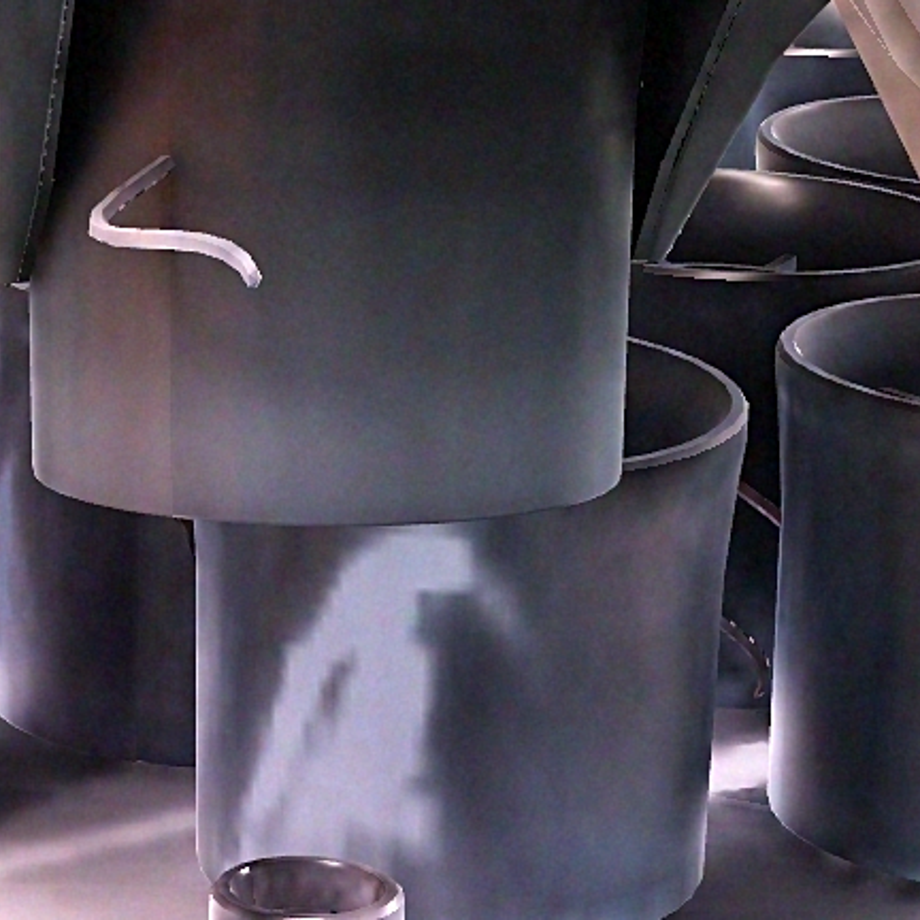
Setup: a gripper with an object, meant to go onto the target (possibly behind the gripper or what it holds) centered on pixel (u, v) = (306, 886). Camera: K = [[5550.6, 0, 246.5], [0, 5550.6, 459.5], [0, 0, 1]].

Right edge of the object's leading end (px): [622, 474]
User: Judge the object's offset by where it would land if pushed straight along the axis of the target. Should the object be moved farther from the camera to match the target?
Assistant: Yes
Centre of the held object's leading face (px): [326, 471]
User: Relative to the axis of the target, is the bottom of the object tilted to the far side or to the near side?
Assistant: Near side
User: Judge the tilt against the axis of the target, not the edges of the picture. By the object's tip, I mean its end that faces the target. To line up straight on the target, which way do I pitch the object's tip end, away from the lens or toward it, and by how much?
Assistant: Away from the lens, 6°
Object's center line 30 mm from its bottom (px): [330, 135]
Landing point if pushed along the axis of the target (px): [312, 908]
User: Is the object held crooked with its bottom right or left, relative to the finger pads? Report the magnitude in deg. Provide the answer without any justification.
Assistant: Left, 1 deg
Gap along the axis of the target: 4.1 cm
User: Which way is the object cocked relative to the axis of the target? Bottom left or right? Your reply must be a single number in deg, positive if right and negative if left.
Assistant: 1
